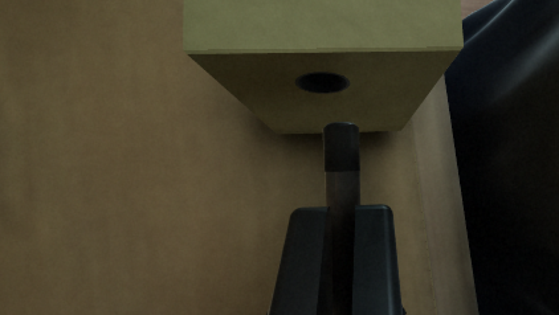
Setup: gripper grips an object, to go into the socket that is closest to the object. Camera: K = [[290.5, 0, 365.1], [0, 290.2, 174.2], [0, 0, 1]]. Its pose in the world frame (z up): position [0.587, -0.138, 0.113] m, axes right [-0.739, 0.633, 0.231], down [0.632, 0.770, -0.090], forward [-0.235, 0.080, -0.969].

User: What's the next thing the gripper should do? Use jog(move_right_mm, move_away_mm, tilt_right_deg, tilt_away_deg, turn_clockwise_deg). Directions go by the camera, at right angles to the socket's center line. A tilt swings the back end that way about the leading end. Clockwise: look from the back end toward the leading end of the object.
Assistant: jog(-3.6, -0.1, 0, -8, 0)

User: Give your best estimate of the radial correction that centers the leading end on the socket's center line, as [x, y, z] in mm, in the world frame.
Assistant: [2.8, -2.2, -0.4]

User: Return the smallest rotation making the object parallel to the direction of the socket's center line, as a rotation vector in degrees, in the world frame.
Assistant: [6, -5, -1]
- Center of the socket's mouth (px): [322, 83]
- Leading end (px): [340, 123]
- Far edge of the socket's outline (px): [323, 92]
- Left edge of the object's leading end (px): [322, 123]
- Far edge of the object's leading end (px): [340, 125]
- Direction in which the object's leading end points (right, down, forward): [-0.03, -1.00, -0.05]
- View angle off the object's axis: 83°
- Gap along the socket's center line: 9 mm
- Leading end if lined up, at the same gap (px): [324, 123]
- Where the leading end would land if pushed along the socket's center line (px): [339, 83]
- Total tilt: 8°
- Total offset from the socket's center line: 4 mm
